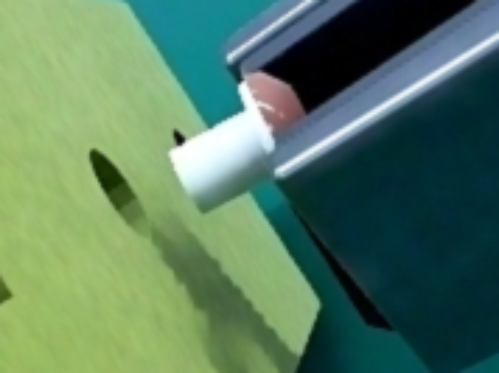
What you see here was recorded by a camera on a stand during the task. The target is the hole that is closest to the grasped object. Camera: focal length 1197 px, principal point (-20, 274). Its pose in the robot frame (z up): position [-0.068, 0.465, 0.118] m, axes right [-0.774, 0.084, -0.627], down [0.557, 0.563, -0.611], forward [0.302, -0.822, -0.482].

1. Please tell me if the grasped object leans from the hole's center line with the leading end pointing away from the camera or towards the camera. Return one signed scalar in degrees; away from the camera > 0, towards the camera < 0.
-3
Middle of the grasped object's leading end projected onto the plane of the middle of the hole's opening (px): (137, 214)
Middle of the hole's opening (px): (120, 193)
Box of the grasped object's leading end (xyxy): [170, 151, 204, 214]
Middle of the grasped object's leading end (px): (187, 182)
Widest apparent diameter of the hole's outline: 106 px
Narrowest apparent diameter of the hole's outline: 25 px
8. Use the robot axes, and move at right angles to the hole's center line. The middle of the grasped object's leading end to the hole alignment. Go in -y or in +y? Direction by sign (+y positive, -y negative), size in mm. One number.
-1
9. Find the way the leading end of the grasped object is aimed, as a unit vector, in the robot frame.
[0.99, -0.07, 0.10]
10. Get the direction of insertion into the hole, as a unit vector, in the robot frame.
[1.00, -0.08, 0.00]
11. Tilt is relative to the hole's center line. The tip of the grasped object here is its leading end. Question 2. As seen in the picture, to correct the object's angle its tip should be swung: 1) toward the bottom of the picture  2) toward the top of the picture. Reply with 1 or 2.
1
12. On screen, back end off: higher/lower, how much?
Lower, 5°
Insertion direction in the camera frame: [-0.78, 0.51, 0.36]
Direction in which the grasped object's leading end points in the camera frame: [-0.84, 0.45, 0.31]
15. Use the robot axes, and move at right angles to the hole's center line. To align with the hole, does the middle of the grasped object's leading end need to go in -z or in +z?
+z
